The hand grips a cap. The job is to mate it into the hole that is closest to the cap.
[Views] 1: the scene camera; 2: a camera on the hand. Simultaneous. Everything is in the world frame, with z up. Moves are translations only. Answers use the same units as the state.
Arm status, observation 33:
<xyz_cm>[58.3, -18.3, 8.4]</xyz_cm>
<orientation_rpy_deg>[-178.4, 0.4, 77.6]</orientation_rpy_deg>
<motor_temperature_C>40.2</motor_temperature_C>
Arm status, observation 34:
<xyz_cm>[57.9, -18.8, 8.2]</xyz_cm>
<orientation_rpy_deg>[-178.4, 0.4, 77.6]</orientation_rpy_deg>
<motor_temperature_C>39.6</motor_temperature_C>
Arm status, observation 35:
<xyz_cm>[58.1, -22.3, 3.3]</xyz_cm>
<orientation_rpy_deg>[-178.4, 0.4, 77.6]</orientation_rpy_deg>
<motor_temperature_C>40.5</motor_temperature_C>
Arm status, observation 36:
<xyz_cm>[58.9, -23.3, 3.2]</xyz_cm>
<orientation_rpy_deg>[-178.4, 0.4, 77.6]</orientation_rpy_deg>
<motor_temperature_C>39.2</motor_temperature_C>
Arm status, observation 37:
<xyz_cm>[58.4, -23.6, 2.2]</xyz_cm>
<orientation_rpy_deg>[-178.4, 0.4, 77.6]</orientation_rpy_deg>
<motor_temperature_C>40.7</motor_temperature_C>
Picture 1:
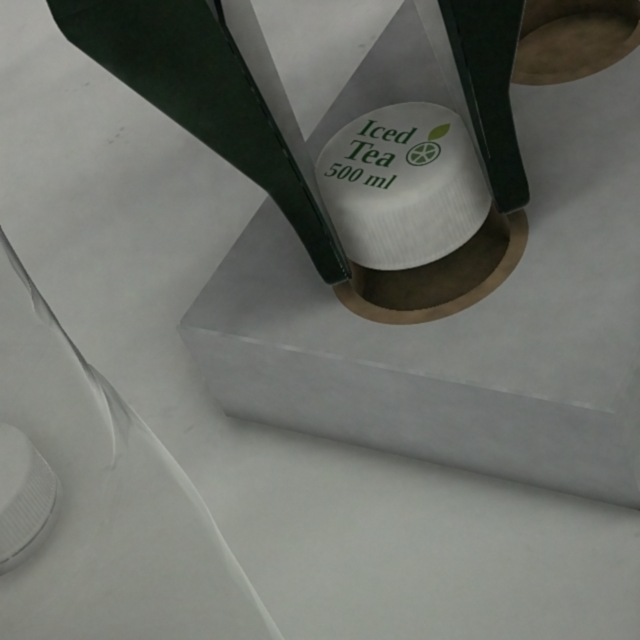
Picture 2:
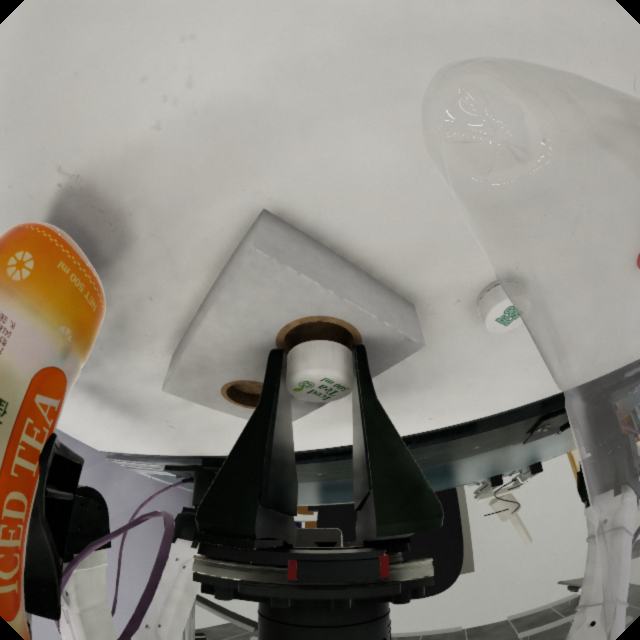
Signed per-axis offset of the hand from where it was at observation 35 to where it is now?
[0.3, -1.3, -1.1]
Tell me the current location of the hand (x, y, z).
[58.4, -23.6, 2.2]
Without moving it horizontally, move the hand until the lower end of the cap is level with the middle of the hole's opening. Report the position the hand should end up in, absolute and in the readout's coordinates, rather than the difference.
[58.4, -23.6, 1.9]
